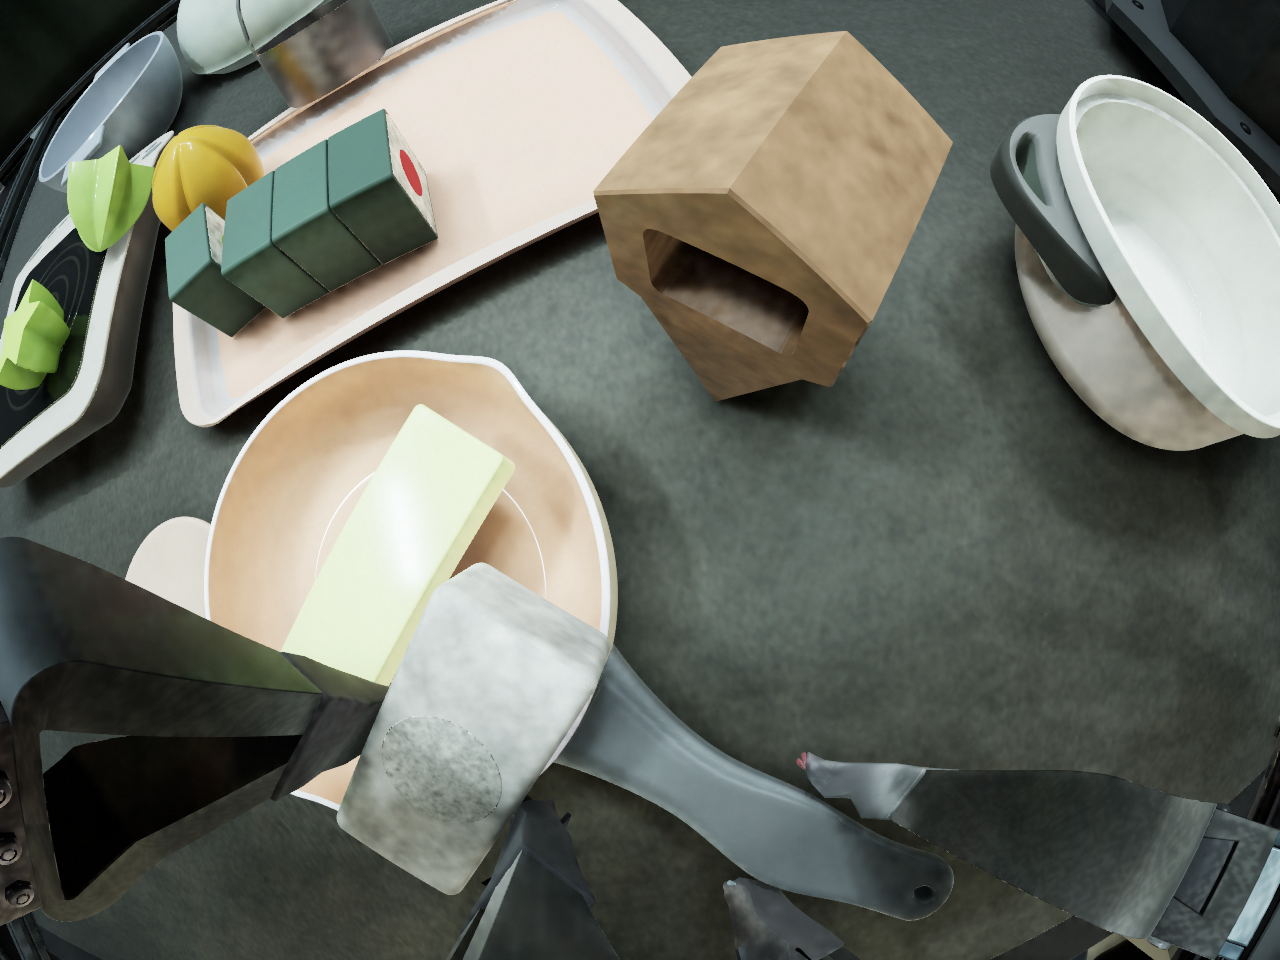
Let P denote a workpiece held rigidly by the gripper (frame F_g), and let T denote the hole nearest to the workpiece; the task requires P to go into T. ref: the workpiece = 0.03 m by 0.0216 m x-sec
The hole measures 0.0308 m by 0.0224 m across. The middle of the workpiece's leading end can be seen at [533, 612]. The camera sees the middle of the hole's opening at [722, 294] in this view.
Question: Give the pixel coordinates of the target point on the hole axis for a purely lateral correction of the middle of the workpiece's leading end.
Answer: [524, 612]
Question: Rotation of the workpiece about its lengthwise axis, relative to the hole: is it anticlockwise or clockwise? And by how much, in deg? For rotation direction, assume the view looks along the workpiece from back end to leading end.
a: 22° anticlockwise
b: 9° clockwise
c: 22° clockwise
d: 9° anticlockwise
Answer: b
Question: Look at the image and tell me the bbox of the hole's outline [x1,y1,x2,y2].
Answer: [640, 223, 812, 359]
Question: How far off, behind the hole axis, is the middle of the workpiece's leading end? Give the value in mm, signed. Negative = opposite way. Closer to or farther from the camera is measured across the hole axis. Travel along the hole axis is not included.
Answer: 4.5
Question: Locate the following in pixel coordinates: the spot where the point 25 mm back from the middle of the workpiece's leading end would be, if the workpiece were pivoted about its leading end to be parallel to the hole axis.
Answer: [463, 727]
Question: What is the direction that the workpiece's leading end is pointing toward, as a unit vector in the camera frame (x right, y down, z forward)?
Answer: [0.50, -0.86, -0.10]
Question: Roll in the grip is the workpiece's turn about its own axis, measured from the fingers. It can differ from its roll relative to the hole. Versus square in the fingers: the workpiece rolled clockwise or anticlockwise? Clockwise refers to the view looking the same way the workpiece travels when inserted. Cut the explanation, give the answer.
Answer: clockwise
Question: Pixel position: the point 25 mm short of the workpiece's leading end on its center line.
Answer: [474, 718]
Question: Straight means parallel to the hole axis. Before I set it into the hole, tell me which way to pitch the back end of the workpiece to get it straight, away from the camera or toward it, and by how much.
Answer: Toward the camera by 12°
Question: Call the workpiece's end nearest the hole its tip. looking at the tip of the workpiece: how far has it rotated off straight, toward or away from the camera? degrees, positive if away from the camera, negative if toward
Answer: -12°
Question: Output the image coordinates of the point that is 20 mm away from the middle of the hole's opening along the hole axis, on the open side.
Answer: [664, 386]
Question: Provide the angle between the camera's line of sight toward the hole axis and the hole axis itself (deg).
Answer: 63
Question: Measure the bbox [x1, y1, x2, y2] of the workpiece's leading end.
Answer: [436, 555, 615, 680]
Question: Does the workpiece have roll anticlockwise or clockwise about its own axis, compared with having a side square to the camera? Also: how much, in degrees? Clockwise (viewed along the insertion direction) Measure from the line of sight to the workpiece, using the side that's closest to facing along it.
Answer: 4° anticlockwise
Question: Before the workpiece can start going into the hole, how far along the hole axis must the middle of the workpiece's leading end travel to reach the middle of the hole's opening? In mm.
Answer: 63.4 mm
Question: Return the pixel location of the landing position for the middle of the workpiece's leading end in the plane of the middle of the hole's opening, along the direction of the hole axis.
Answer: [721, 306]
